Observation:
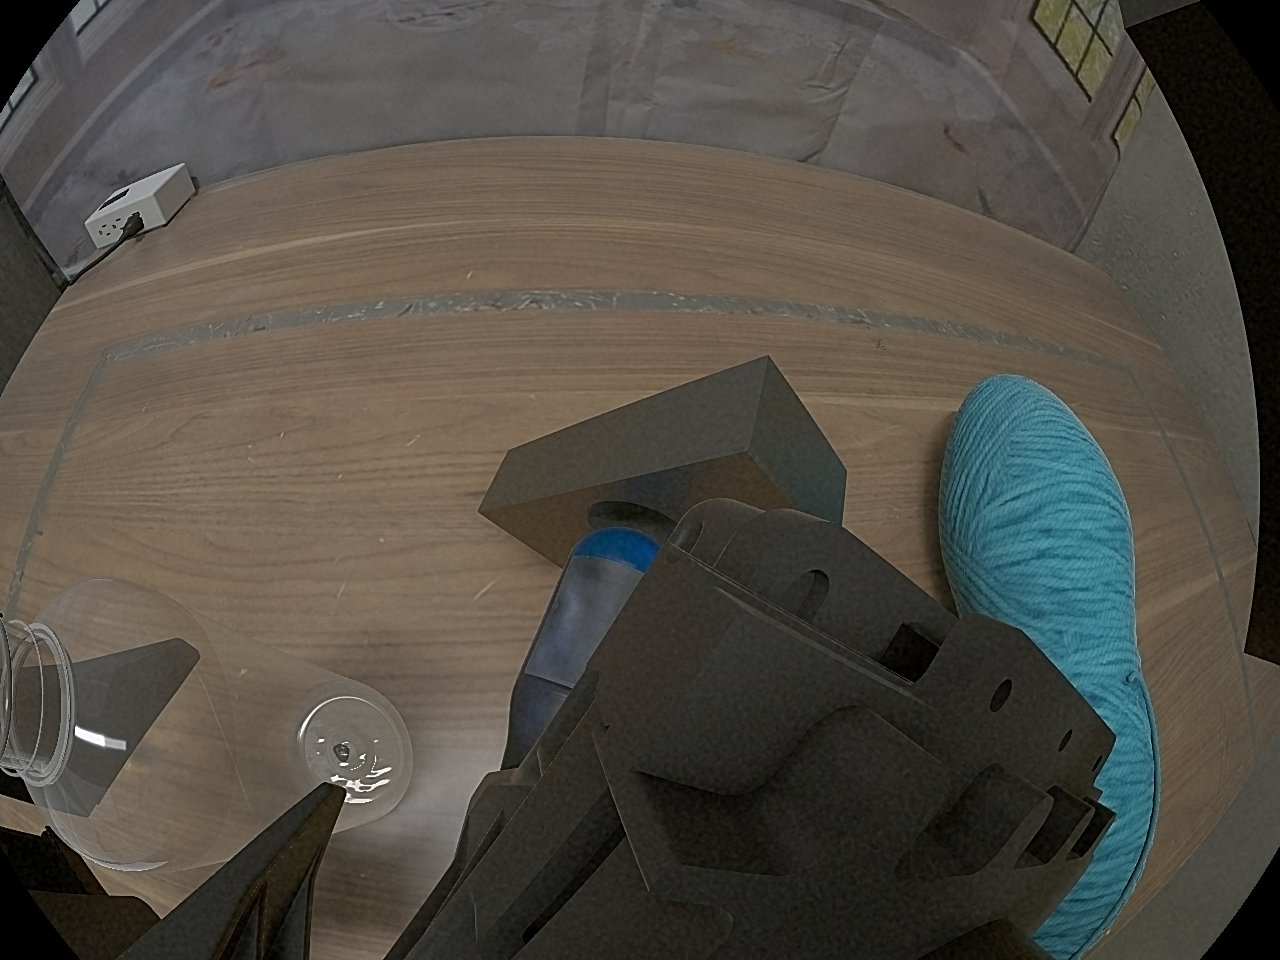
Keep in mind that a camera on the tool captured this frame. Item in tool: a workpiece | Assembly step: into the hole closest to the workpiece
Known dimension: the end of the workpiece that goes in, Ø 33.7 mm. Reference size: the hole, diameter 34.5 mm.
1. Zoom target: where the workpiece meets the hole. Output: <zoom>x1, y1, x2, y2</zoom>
<zoom>540, 480, 760, 700</zoom>
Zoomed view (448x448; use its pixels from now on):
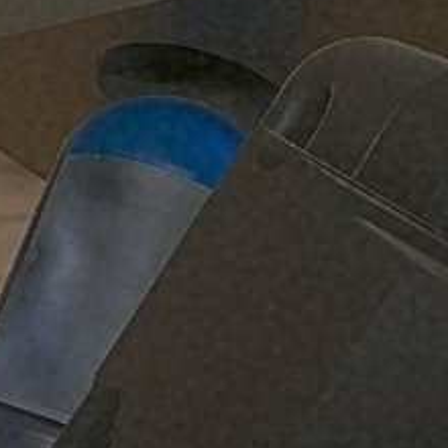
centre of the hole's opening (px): (199, 103)
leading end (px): (194, 116)
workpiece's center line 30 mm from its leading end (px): (128, 295)
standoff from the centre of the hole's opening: 2.1 mm
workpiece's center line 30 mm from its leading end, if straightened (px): (132, 297)
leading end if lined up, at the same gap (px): (195, 115)
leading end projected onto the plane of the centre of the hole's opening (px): (198, 104)

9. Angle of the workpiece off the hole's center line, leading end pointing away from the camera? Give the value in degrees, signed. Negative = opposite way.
0

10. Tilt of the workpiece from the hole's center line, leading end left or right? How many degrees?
right, 1°

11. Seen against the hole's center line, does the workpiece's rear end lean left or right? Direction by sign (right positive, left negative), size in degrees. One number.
-1
